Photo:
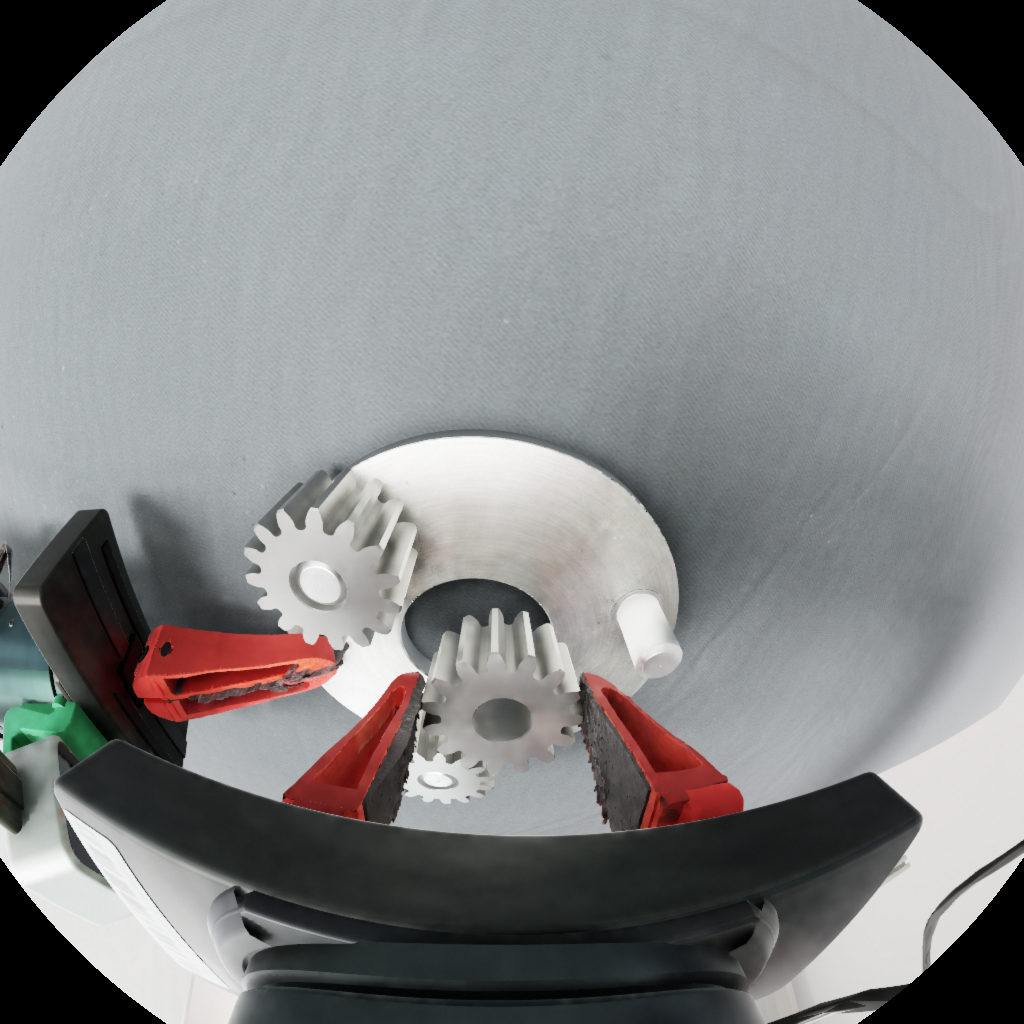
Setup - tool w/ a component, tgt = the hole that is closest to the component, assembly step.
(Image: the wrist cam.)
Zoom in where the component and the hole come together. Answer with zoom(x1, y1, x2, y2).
zoom(310, 500, 670, 860)
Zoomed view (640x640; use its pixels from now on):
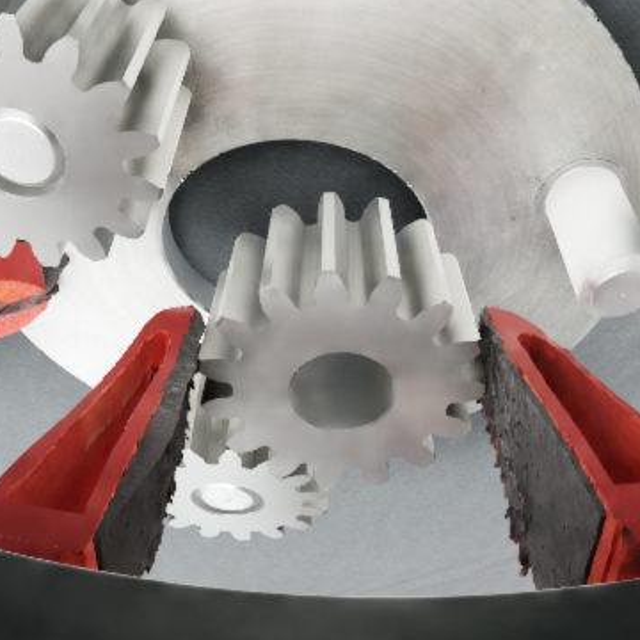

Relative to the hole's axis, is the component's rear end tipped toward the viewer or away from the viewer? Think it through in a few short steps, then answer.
If it were straight, the component would be seen about 47° from end-on
It's seen about 33° from end-on
Its rear end leans 47 - 33 = 14° toward the viewer, so its leading end points away from the viewer
So: Toward

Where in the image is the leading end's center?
(340, 300)

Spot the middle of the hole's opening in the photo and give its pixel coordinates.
(295, 251)

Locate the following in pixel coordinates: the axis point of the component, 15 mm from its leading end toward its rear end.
(341, 351)

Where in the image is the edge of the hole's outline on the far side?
(297, 338)

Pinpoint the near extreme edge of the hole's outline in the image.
(294, 140)

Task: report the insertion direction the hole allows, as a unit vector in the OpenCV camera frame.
[-0.04, -0.44, 0.90]

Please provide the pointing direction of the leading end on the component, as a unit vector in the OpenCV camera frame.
[-0.03, -0.21, 0.98]

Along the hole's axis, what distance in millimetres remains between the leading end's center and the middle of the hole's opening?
12.8 mm

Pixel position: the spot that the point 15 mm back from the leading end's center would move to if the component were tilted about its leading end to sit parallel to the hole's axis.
(342, 367)

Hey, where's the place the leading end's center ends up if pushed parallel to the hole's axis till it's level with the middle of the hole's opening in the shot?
(339, 250)

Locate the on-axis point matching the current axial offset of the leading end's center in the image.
(293, 300)

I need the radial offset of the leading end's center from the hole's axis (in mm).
8.1 mm
